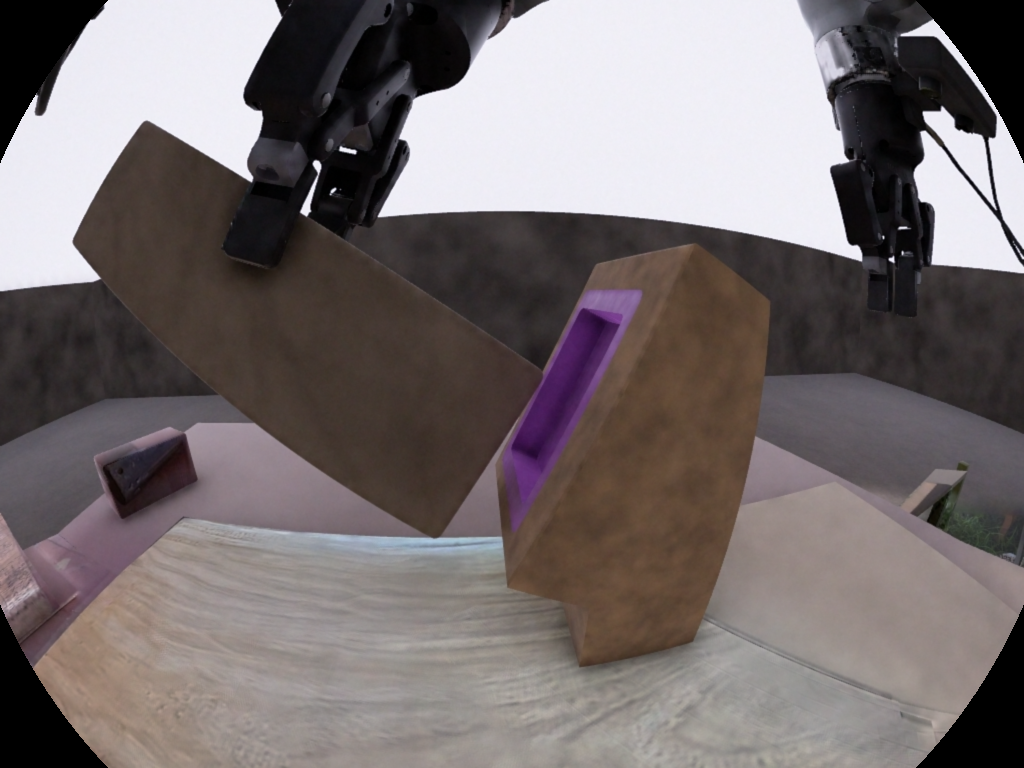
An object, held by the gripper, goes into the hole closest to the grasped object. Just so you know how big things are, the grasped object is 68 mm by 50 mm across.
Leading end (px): (483, 446)
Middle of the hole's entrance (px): (557, 394)
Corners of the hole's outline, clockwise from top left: (581, 307), (625, 314), (522, 506), (510, 447)
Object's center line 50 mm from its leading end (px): (373, 375)
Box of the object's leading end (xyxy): [438, 372, 548, 543]
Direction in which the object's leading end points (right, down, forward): [0.82, 0.54, 0.17]
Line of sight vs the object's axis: 78.6°
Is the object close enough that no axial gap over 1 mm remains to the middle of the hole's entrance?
No
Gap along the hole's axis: 15.8 mm
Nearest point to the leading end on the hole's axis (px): (519, 376)
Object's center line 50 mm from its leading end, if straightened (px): (364, 393)
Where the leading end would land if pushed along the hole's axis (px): (520, 461)
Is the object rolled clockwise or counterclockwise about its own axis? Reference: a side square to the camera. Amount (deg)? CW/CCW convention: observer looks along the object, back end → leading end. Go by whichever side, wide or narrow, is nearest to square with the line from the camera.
Clockwise, 7.0°
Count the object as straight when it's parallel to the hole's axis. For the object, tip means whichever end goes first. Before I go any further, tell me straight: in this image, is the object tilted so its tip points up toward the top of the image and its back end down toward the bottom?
No
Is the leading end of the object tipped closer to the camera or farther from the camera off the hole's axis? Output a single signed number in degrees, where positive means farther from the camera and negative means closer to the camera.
0.9
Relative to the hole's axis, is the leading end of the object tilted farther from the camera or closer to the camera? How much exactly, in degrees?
Farther, 0.9°
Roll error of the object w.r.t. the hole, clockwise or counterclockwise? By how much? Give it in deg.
Counterclockwise, 12.0°
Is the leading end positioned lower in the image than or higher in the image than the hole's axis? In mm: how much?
Lower, 29.2 mm
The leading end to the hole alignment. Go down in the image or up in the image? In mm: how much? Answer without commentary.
Up, 29.2 mm
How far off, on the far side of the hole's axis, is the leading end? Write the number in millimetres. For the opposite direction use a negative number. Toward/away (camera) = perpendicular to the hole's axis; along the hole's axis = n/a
9.0
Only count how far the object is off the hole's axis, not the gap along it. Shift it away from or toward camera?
Toward
